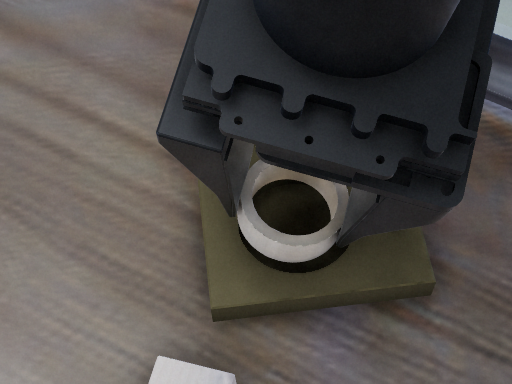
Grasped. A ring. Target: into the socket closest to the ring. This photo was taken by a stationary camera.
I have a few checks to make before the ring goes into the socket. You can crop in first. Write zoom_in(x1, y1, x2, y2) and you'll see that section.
zoom_in(170, 124, 430, 384)
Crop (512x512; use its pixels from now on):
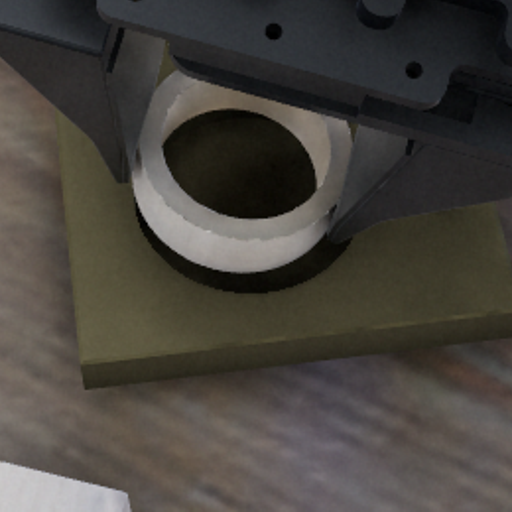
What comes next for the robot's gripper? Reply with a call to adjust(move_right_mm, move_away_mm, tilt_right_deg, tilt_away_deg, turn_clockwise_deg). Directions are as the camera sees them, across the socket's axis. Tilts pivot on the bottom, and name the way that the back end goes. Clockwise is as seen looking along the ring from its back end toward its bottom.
adjust(2.6, -0.2, -7, 2, 0)
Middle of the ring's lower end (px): [235, 179]
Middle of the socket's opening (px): [248, 190]
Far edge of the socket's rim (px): [252, 94]
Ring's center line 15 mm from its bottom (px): [246, 143]
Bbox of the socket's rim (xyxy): [133, 95, 363, 293]
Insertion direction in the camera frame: [0.02, 0.53, 0.85]
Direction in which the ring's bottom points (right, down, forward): [-0.10, 0.49, 0.87]
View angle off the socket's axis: 30°
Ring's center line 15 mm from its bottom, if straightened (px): [237, 139]
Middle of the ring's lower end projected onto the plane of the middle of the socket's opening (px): [235, 189]
